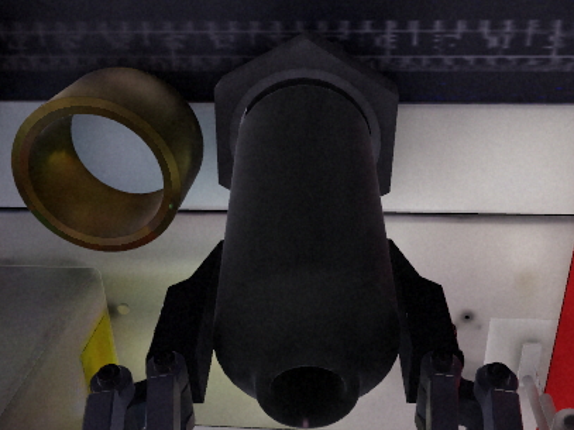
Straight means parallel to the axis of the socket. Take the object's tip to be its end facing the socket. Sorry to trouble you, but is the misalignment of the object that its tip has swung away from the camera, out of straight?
No

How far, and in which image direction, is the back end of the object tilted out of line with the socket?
5° to the right
